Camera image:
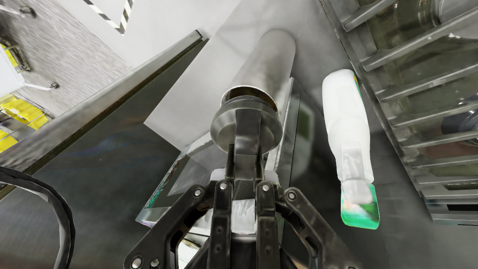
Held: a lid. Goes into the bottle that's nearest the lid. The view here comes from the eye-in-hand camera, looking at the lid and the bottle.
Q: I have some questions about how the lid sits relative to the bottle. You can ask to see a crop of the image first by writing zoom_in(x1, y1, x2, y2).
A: zoom_in(180, 60, 310, 190)
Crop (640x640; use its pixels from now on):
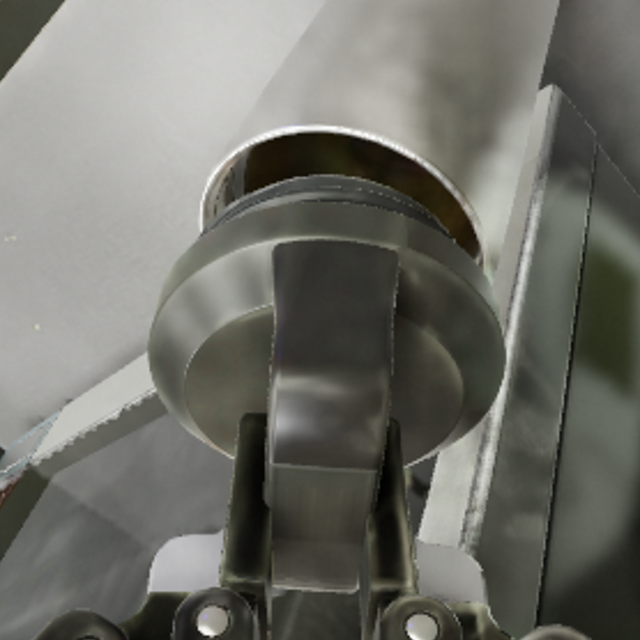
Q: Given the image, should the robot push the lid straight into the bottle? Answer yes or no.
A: No. Swing the lid's rear end 14° to the left and 4° further from the camera, pivoting on its leading end. Then slide it straight in.
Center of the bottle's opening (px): (337, 260)
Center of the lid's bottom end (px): (327, 283)
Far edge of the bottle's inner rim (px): (298, 347)
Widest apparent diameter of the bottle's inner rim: 288 px
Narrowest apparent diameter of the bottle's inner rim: 216 px
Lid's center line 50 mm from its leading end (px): (320, 454)
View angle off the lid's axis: 42°
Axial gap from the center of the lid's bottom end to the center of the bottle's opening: 9.8 mm
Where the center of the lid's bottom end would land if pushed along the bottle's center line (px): (338, 257)
